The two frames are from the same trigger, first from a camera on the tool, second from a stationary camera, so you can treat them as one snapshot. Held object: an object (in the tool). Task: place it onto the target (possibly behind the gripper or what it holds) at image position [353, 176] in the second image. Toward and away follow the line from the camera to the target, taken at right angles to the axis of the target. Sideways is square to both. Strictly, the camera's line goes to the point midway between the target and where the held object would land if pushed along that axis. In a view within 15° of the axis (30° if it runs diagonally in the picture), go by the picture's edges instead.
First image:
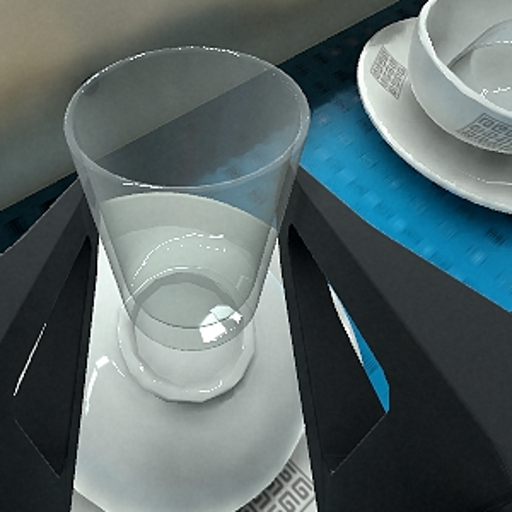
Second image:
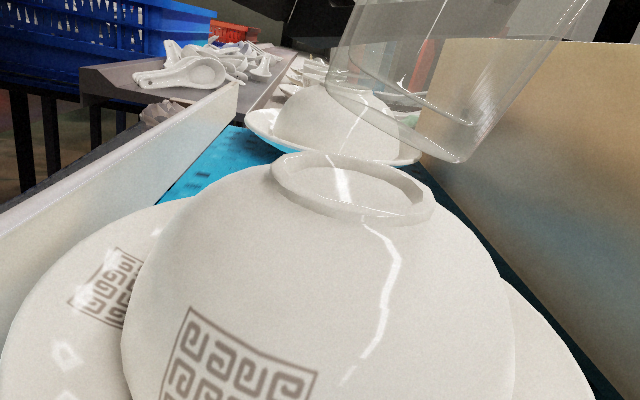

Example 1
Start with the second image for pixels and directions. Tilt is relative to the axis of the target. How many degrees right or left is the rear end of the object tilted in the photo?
15° right.

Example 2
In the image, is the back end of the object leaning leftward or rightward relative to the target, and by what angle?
Rightward, 15°
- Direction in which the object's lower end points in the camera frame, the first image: [0.06, 0.68, 0.73]
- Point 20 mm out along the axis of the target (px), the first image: (196,308)
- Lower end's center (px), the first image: (190,292)
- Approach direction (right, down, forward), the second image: [-0.19, 0.90, 0.38]
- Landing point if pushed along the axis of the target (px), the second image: (375,184)
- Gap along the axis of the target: 15.9 mm
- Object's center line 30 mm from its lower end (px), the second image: (459,7)
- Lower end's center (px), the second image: (391,126)

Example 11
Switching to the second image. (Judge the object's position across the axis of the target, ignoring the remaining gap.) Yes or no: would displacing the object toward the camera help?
No
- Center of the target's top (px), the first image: (187,328)
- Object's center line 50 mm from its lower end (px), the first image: (187,168)
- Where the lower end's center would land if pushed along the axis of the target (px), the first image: (183,308)
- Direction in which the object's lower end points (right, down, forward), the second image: [-0.45, 0.82, 0.35]
